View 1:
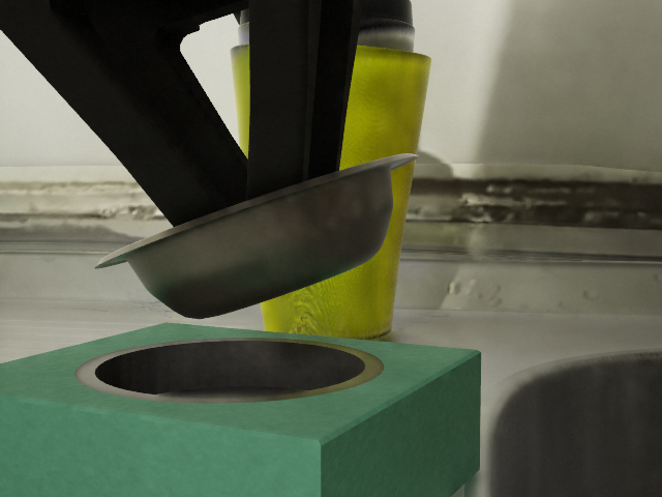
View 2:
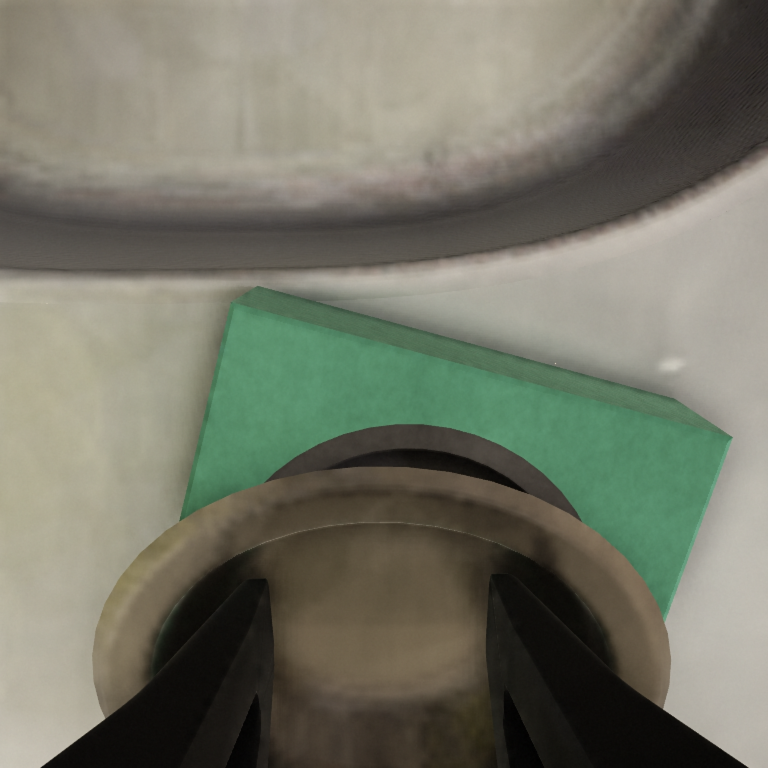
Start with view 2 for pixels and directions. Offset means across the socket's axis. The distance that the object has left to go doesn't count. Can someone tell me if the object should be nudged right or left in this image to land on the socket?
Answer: It should be nudged right.

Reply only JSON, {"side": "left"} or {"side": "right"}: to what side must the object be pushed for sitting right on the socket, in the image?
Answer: {"side": "right"}

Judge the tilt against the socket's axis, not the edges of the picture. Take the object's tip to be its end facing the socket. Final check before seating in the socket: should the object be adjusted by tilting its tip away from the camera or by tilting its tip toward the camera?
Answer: It should be adjusted by tilting its tip 19.4° away from the camera.

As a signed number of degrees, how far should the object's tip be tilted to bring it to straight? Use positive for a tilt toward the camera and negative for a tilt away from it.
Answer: -19.4°

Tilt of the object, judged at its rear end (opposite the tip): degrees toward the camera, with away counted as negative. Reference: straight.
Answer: -19.4°

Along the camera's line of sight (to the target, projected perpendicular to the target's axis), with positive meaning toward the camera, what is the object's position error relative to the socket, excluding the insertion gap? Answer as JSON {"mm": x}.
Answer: {"mm": 10.6}

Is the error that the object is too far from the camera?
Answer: No
